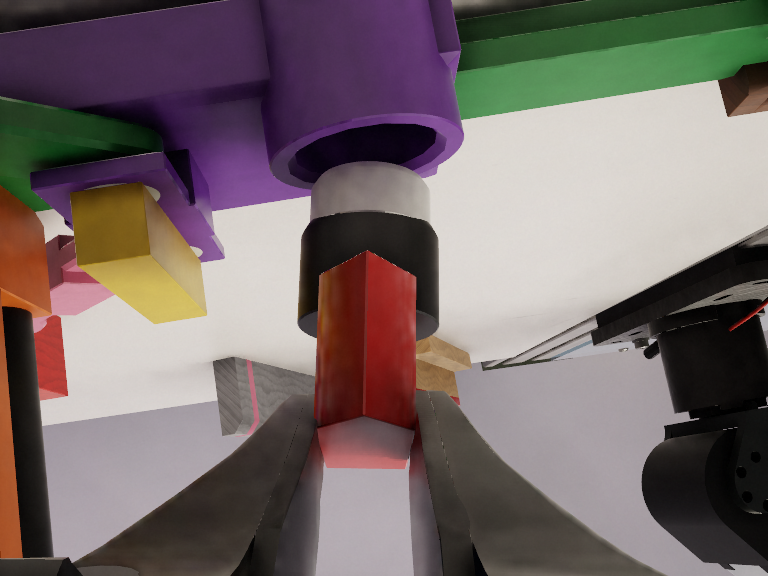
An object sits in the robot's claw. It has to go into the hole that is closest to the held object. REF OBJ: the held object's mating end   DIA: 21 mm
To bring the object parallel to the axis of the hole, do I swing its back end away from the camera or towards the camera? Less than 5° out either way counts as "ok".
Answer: away
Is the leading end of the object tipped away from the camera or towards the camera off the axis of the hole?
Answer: away
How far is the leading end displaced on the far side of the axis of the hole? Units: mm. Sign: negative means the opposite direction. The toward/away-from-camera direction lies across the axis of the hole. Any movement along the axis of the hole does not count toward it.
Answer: 4
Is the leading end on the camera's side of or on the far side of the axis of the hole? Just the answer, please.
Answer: far side
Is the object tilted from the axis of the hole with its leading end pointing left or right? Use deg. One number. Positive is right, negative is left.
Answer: 10
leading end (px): [371, 184]
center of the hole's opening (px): [367, 156]
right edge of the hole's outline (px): [444, 143]
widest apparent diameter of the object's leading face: 115 px
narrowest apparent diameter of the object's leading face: 50 px
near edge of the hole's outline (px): [362, 127]
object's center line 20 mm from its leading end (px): [368, 291]
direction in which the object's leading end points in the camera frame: [0.01, -0.94, 0.33]
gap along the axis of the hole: 4 mm
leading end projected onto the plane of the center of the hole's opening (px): [367, 165]
